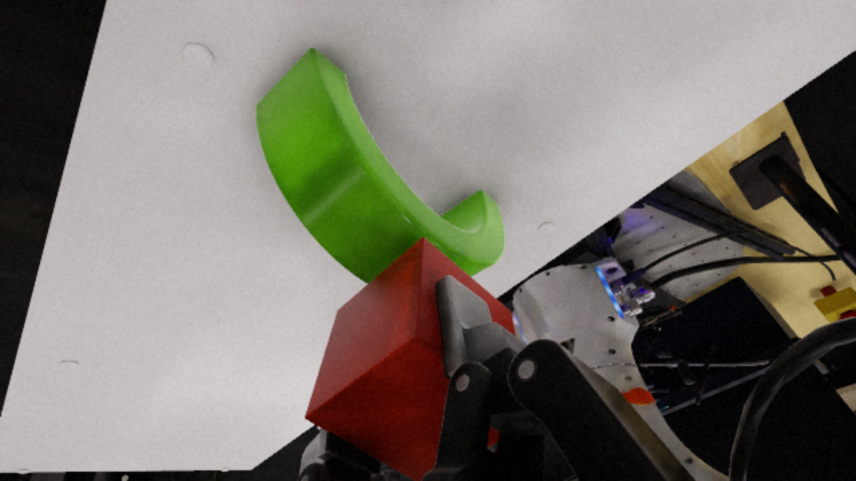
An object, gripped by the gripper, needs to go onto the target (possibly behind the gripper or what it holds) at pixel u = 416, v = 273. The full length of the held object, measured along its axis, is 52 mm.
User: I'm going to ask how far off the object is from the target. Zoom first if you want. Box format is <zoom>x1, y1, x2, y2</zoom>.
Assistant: <zoom>260, 150, 590, 480</zoom>
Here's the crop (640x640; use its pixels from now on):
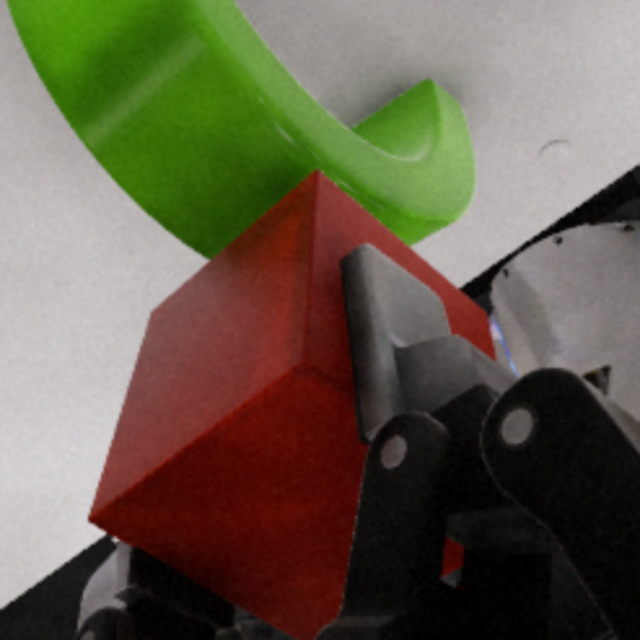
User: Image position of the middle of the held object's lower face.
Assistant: (318, 311)
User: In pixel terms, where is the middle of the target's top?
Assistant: (304, 241)
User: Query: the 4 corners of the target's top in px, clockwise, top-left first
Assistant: (203, 264), (338, 175), (406, 217), (276, 295)
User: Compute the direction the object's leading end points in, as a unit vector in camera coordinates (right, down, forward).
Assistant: [0.02, -0.53, 0.85]
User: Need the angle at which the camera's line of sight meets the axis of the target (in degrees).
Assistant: 57
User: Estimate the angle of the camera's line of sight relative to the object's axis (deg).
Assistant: 41
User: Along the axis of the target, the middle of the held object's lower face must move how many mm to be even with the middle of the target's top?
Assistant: 19.5 mm
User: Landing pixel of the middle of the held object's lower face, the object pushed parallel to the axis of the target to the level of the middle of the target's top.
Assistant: (305, 235)
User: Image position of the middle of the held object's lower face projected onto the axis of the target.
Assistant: (318, 316)
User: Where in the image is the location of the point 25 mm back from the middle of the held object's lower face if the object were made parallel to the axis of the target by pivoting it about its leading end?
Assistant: (339, 424)
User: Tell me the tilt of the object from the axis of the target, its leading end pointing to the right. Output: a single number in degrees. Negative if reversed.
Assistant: 8
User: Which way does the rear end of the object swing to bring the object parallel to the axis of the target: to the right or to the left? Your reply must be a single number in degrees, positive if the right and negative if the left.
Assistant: 8
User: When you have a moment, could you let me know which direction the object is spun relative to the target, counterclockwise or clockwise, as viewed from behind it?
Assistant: Counterclockwise
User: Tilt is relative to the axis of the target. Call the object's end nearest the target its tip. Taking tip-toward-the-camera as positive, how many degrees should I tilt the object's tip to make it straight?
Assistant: 21 degrees
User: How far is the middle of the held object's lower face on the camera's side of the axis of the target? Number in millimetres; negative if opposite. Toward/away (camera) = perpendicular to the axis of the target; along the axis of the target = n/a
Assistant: 2.1
